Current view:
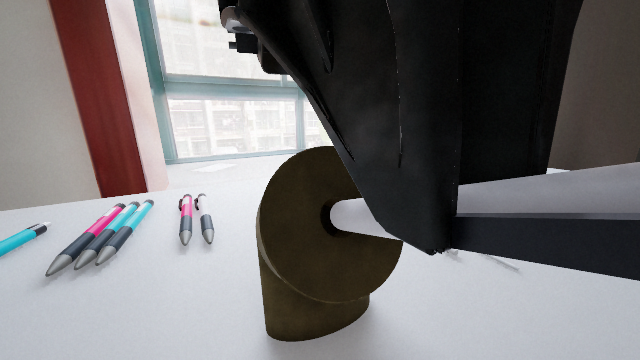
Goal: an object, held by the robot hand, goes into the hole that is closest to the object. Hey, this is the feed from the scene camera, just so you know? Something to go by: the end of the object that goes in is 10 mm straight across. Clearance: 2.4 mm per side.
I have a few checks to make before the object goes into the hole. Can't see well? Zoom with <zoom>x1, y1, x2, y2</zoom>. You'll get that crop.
<zoom>290, 160, 390, 260</zoom>
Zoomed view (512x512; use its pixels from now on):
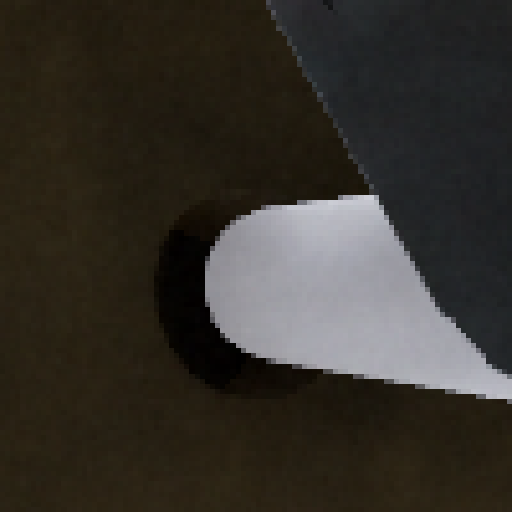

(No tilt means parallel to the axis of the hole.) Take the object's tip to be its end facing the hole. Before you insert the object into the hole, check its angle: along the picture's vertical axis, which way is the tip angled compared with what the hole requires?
Up

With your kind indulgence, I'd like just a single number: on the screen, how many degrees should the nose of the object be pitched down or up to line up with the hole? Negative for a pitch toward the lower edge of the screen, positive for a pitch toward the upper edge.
-8°

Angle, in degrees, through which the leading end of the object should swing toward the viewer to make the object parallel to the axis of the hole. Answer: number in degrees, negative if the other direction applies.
+2

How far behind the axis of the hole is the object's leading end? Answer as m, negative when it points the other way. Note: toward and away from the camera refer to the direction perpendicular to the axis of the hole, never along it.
-0.0001
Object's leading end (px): (271, 283)
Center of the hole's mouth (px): (255, 291)
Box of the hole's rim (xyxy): [154, 187, 350, 400]
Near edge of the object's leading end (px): (204, 304)
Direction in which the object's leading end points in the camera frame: [-0.32, 0.14, 0.94]
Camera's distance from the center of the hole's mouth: 8.2 cm
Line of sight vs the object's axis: 24 degrees
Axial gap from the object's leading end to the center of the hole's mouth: 0.0031 m
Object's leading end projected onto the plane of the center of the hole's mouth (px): (254, 288)
